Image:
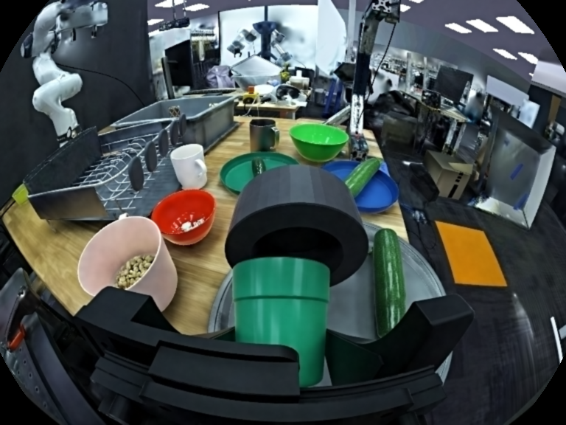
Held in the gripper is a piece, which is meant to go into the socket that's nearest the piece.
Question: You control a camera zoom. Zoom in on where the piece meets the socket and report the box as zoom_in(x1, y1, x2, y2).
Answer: zoom_in(220, 160, 420, 360)
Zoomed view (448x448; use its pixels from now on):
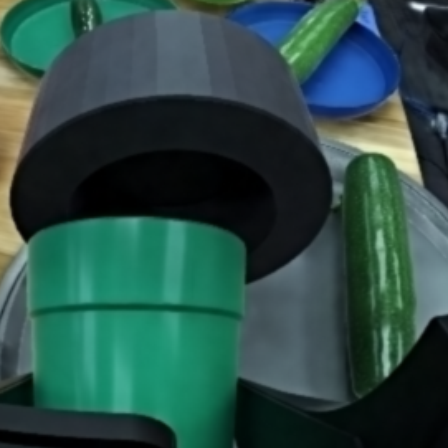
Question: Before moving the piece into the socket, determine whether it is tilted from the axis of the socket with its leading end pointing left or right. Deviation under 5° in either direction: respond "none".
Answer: none
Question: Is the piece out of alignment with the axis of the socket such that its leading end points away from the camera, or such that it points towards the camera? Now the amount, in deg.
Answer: towards, 16°
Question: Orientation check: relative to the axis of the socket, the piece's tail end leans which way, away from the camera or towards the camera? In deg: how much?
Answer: away, 16°
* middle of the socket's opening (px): (172, 224)
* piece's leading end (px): (136, 254)
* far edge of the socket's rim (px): (169, 277)
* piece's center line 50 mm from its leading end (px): (134, 399)
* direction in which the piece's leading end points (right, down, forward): [0.01, -0.84, 0.54]
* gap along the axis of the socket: 12.0 mm
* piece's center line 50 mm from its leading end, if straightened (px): (132, 392)
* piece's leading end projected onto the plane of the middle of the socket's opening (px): (137, 226)
